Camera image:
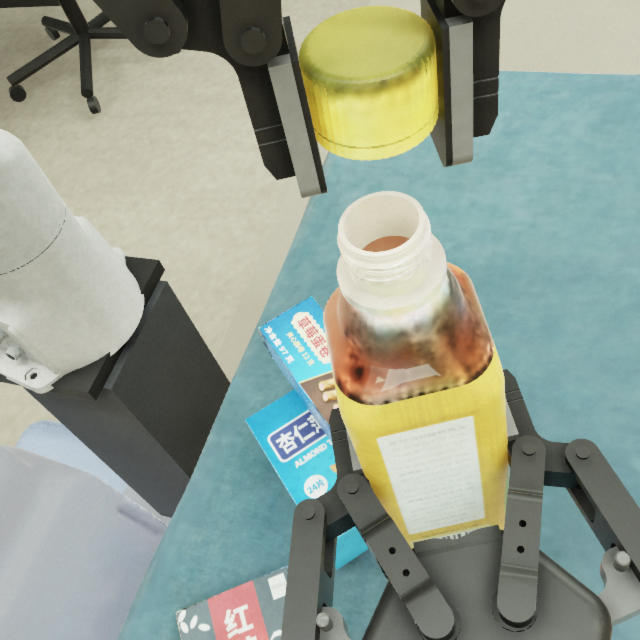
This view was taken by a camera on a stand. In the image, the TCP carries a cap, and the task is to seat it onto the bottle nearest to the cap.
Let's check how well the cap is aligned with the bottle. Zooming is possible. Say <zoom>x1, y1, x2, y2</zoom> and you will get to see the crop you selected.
<zoom>200, 0, 580, 380</zoom>
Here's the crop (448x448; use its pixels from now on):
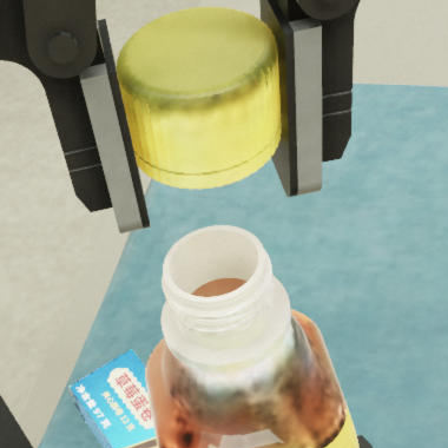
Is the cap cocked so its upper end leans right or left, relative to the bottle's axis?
Right
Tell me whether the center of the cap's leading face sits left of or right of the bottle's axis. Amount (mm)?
Right, 4 mm
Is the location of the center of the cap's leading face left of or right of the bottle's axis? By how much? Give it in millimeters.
Right, 4 mm
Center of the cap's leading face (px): (205, 140)
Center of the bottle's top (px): (213, 262)
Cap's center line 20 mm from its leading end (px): (195, 54)
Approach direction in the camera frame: [0.22, 0.58, 0.79]
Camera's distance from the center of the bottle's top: 20.6 cm
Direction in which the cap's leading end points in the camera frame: [0.16, 0.58, 0.80]
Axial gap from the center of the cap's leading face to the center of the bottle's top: 35 mm
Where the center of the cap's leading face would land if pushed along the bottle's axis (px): (228, 257)
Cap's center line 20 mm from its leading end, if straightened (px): (189, 55)
